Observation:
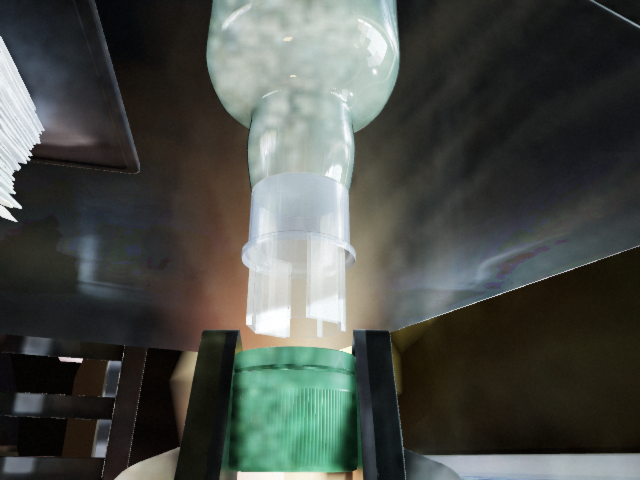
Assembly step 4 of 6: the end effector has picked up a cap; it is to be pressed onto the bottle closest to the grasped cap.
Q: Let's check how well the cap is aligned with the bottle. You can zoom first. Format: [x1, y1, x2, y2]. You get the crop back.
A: [180, 250, 410, 480]
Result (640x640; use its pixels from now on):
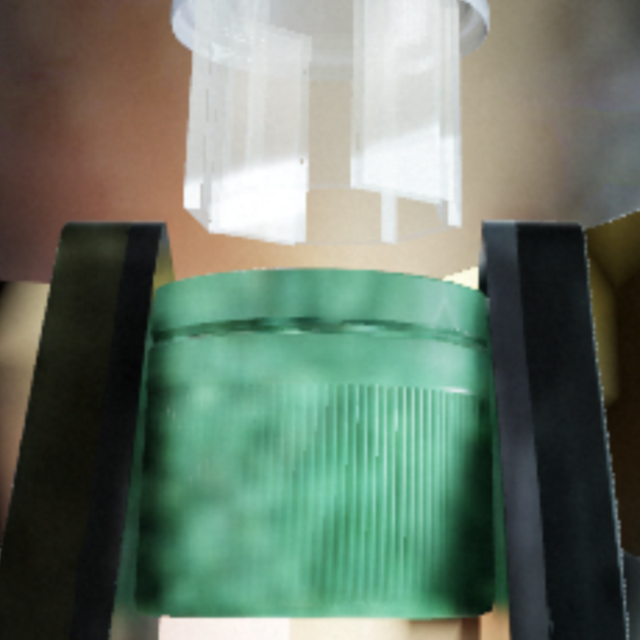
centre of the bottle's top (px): x=325, y=216
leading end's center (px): x=320, y=301
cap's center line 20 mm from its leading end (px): x=313, y=599
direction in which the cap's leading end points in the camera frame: [0.00, -0.92, 0.39]
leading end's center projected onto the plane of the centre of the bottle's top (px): x=322, y=224
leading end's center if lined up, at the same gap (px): x=324, y=295
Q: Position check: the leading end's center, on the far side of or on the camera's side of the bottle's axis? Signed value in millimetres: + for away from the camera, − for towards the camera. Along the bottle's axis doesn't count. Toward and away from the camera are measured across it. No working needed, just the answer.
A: 2.7
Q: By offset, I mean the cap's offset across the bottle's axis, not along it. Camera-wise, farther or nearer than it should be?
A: Farther
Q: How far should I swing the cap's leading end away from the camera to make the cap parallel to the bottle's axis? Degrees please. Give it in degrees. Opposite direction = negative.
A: 0
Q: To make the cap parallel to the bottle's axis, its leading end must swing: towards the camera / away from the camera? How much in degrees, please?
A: 0°
